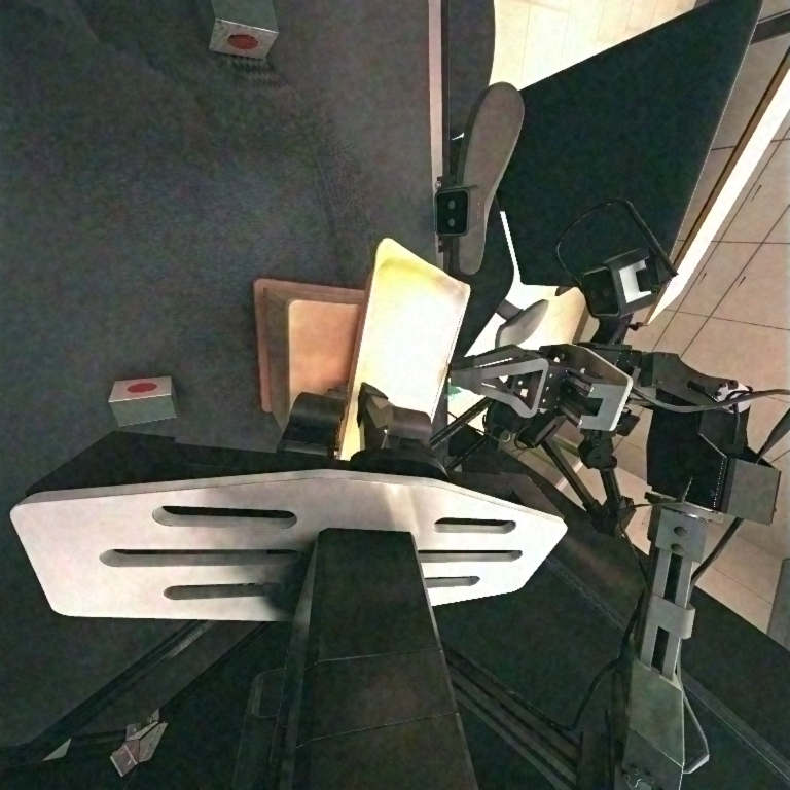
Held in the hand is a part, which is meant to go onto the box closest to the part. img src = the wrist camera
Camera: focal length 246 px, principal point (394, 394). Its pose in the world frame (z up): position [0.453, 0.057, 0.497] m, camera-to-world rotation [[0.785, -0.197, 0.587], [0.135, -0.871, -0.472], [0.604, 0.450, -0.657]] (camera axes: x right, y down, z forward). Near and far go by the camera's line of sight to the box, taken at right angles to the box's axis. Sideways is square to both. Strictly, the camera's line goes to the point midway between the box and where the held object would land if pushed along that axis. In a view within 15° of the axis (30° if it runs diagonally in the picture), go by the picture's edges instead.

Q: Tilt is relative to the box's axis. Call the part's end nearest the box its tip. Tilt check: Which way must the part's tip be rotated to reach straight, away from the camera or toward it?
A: The tip must be rotated 8° away from the camera.
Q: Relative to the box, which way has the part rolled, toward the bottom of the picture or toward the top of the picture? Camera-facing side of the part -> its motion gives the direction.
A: Up
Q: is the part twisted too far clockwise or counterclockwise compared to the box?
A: clockwise
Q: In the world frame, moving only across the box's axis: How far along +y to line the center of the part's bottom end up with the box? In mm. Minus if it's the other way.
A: -8
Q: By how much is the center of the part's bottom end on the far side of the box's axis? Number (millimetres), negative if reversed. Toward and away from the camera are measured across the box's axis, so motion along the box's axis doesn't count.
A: 10
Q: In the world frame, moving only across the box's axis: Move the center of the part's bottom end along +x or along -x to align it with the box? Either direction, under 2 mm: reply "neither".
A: -x
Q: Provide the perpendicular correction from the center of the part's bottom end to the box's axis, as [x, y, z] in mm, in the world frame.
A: [-18.9, -8.1, 0.0]
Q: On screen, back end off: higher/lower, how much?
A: Higher, 10°
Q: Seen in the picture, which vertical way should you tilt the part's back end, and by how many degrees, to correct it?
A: Down, 10°
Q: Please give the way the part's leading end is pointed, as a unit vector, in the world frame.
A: [-0.21, -0.05, -0.98]
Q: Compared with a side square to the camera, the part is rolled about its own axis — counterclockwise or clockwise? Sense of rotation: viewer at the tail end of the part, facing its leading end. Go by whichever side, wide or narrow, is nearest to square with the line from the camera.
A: Counterclockwise
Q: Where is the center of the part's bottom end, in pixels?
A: (398, 384)
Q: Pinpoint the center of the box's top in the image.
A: (369, 386)
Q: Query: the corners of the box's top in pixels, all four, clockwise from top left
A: (288, 298), (441, 311), (411, 431), (290, 470)
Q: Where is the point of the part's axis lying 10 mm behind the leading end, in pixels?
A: (407, 388)
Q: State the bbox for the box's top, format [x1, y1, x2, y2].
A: [288, 298, 441, 470]
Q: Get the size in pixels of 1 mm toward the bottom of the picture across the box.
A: 1.0
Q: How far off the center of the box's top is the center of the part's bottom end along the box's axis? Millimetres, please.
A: 20 mm
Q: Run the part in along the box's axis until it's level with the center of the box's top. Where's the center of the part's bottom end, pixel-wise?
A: (386, 376)
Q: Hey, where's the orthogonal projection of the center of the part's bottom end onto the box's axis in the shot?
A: (381, 396)
